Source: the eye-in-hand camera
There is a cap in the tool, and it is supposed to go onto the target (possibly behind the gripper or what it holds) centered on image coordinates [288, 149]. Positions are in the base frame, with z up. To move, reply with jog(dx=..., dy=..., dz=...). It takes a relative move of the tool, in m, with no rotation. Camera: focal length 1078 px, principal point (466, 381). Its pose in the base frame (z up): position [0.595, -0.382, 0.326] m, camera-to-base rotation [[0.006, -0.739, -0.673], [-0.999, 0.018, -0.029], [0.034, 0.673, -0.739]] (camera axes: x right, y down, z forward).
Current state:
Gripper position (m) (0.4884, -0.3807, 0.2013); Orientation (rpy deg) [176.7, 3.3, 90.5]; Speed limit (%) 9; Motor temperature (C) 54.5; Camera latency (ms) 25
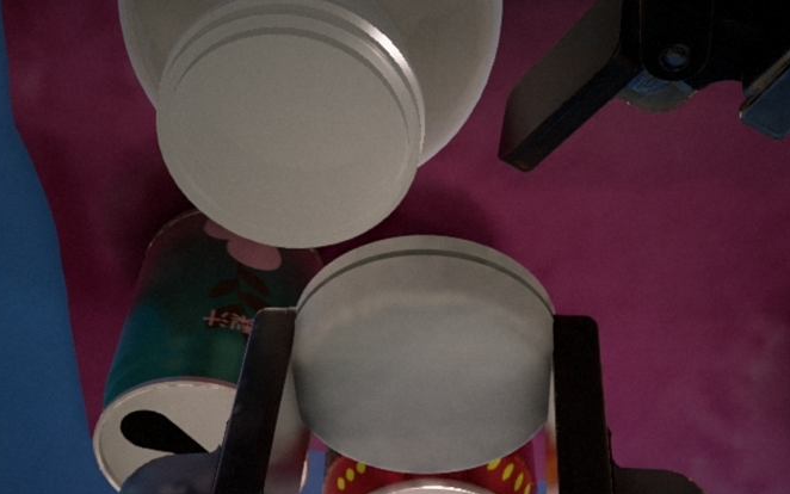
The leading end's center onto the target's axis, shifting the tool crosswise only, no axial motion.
jog(dx=0.0223, dy=0.0195, dz=0.0000)
